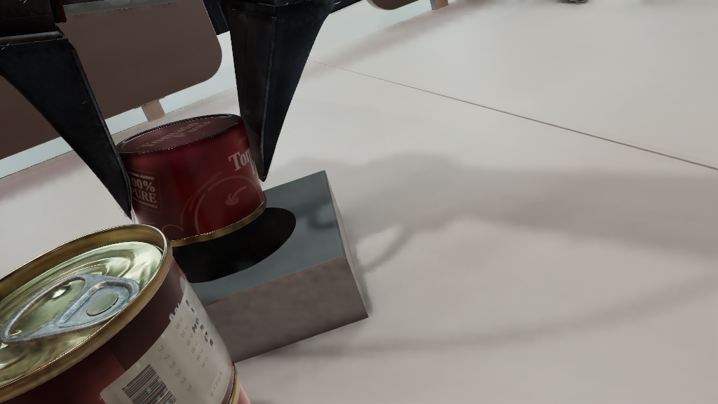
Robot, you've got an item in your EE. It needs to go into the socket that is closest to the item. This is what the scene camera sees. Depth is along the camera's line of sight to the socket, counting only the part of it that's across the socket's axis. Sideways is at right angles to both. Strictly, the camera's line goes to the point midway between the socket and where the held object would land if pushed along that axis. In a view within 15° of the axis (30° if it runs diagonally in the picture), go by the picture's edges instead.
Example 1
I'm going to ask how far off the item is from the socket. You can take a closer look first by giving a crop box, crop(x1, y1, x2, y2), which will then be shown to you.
crop(110, 70, 380, 340)
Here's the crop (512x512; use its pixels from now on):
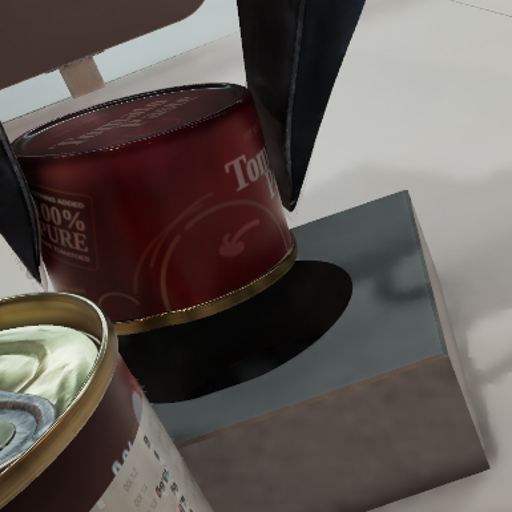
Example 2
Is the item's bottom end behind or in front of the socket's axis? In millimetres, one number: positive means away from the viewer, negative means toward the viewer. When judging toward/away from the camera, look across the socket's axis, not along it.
+14.8
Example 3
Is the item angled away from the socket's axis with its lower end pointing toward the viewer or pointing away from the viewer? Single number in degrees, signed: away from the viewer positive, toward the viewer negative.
-1
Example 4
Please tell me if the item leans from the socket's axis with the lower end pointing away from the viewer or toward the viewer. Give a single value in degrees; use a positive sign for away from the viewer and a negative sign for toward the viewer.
-1
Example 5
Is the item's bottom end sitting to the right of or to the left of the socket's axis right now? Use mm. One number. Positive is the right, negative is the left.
-6.0
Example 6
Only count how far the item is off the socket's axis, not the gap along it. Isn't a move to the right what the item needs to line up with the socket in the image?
Yes
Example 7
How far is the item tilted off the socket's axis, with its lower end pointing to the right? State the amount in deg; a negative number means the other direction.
-8
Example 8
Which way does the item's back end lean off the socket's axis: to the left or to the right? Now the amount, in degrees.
8° right
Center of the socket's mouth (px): (233,325)
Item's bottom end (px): (181,279)
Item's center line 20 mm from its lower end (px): (155,198)
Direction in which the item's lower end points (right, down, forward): [0.18, 0.91, 0.37]
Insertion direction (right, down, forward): [0.29, 0.86, 0.42]
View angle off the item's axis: 70°
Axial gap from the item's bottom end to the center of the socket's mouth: 9.2 mm
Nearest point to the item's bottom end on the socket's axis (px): (217,290)
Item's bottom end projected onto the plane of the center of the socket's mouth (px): (197,313)
